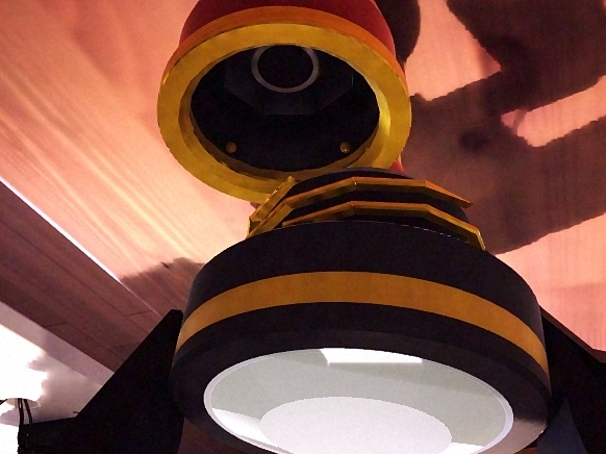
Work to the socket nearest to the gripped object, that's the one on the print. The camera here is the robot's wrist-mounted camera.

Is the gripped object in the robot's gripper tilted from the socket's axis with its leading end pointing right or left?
Right
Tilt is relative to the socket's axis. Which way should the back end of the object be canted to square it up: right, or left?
It should be canted right.
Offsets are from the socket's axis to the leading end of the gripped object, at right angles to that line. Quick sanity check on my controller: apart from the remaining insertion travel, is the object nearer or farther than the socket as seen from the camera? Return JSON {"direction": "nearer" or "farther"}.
{"direction": "nearer"}
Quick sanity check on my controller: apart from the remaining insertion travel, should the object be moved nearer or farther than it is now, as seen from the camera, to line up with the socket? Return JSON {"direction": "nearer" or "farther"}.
{"direction": "farther"}
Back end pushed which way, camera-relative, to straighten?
Away from the camera.
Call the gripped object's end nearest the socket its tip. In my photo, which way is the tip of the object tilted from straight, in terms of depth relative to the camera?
Away from the camera
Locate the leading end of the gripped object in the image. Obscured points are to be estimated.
[365, 221]
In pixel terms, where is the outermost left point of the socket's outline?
[182, 131]
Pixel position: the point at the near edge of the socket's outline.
[278, 44]
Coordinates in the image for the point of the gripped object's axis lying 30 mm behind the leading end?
[357, 385]
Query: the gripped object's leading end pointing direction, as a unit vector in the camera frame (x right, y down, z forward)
[0.09, -0.81, 0.58]
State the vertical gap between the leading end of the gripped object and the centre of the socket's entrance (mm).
33 mm
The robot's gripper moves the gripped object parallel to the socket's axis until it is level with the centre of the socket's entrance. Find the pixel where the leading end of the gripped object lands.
[356, 87]
